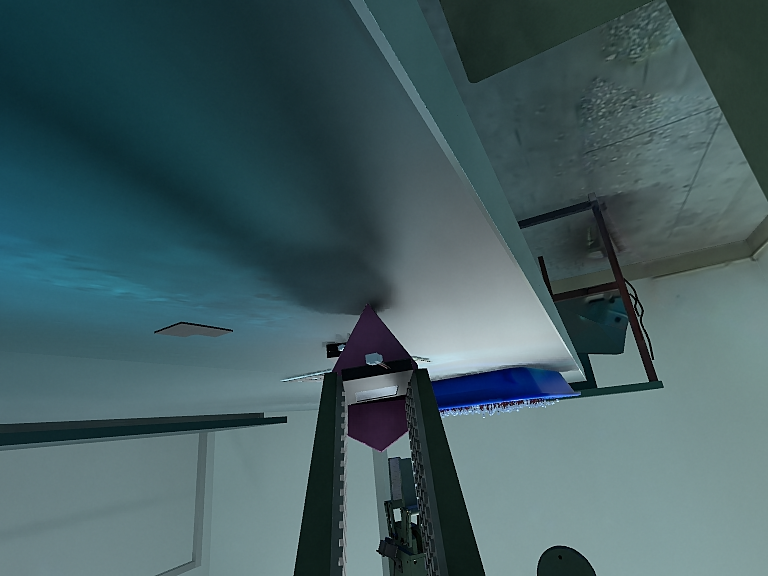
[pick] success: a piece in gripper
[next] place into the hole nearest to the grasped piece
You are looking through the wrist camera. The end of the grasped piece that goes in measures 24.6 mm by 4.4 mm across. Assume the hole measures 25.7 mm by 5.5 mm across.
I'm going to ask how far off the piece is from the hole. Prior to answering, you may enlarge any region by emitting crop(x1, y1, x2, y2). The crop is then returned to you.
crop(340, 350, 440, 450)
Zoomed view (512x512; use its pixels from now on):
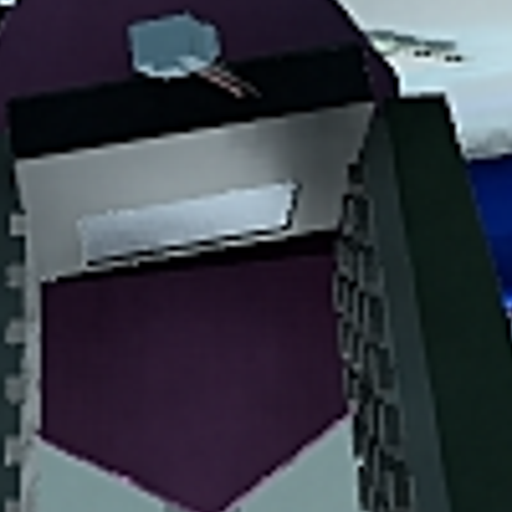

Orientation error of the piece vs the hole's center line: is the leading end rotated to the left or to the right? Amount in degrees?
Left, 6°

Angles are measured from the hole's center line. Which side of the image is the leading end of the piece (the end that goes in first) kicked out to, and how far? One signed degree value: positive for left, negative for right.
6°

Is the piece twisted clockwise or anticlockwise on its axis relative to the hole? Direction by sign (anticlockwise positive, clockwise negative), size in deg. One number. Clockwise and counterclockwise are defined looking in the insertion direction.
5

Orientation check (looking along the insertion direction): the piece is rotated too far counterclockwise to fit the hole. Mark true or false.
True

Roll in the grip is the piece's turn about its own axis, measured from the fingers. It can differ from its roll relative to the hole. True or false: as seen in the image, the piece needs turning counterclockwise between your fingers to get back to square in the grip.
False

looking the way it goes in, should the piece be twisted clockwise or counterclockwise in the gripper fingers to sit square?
clockwise

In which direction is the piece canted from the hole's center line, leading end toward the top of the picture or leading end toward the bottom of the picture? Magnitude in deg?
Down, 12°

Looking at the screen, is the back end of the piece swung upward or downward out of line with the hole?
upward
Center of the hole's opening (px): (184, 235)
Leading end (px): (182, 226)
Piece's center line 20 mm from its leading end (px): (187, 148)
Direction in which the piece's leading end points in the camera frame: [-0.04, 0.52, 0.85]
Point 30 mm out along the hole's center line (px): (149, 211)

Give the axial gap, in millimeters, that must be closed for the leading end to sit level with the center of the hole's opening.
Can't tell exactly when looking along the axis: about 0 to 17 mm. A side view would settle it.
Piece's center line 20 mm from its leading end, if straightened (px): (158, 209)
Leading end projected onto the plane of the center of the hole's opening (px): (188, 231)
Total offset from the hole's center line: 0 mm
